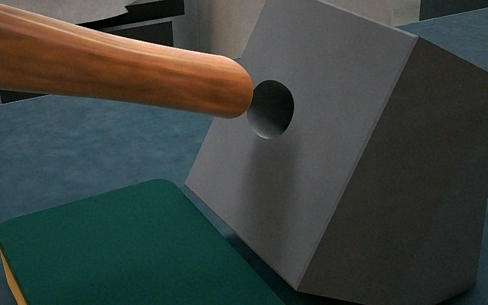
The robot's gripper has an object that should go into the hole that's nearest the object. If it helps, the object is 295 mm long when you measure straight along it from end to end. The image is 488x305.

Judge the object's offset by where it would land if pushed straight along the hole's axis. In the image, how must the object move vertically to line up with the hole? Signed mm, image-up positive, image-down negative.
-1.7 mm
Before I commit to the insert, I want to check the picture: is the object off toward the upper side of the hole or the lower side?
It's off toward the upper side in the picture.
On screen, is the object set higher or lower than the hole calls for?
higher
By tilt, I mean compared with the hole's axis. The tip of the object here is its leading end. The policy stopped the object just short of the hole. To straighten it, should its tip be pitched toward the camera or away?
Its tip should be pitched toward the camera.
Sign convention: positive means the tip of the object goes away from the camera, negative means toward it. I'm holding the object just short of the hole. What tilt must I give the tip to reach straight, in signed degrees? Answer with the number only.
-15
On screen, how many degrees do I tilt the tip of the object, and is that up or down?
7°, down
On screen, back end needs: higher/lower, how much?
Higher, 7°
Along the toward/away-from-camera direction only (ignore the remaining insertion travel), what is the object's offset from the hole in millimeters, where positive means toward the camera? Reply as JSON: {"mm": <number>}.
{"mm": 6.7}
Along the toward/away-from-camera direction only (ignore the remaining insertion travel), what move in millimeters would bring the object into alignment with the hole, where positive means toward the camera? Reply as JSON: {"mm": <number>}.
{"mm": -6.7}
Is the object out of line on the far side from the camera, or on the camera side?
On the camera side, 6.7 mm.
